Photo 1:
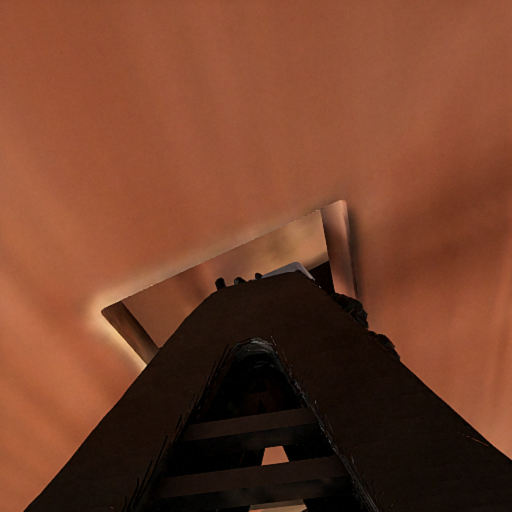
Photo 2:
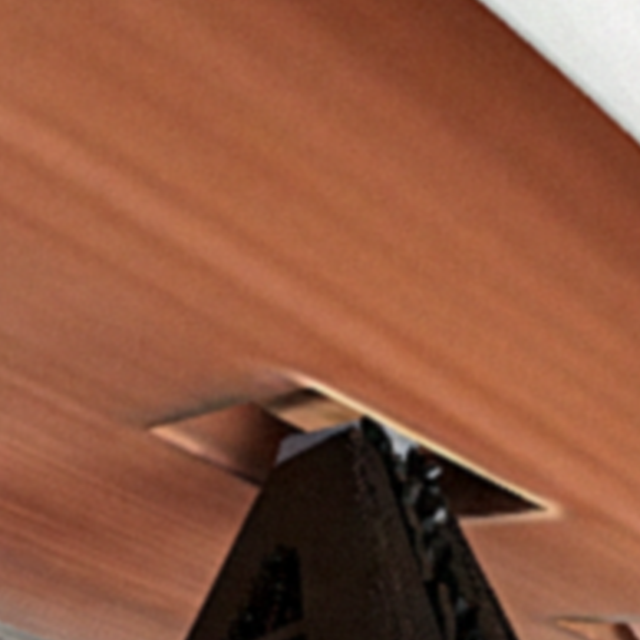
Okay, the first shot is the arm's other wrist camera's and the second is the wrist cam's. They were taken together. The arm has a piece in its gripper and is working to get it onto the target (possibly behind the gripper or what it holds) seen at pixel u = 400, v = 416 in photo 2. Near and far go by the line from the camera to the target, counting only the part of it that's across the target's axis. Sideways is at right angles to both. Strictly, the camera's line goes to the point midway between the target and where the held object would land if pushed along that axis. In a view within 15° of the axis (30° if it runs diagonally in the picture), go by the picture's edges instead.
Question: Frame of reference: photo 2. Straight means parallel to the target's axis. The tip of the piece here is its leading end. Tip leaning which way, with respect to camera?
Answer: Away from the camera.
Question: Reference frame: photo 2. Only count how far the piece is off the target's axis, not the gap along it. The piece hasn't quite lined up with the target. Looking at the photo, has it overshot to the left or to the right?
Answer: It has overshot to the left.
